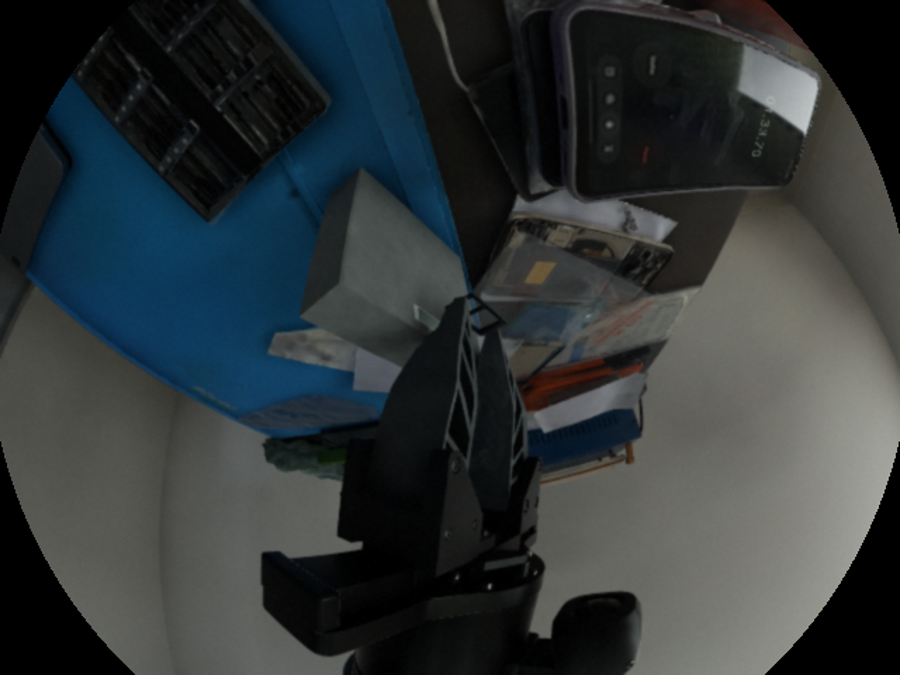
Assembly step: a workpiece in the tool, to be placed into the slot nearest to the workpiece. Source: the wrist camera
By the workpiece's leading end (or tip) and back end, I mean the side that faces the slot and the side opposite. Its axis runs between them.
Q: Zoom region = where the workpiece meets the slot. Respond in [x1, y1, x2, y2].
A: [390, 240, 540, 390]
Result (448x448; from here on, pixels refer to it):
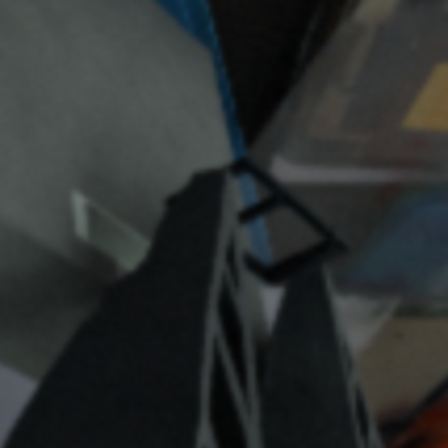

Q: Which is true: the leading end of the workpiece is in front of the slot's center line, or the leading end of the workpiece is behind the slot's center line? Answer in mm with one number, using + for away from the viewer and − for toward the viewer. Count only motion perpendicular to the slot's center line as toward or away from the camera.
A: +7

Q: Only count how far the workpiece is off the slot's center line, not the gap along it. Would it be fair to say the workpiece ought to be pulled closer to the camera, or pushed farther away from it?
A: pulled
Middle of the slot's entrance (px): (169, 275)
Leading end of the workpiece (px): (219, 247)
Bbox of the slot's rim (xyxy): [85, 200, 240, 339]
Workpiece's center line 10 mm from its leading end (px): (278, 219)
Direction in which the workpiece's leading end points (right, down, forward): [-0.81, 0.38, 0.44]
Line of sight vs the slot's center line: 64°
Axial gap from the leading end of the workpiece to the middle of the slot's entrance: 6 mm
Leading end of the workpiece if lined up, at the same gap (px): (201, 258)
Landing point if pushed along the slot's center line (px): (188, 263)
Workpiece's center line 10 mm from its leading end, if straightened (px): (277, 217)
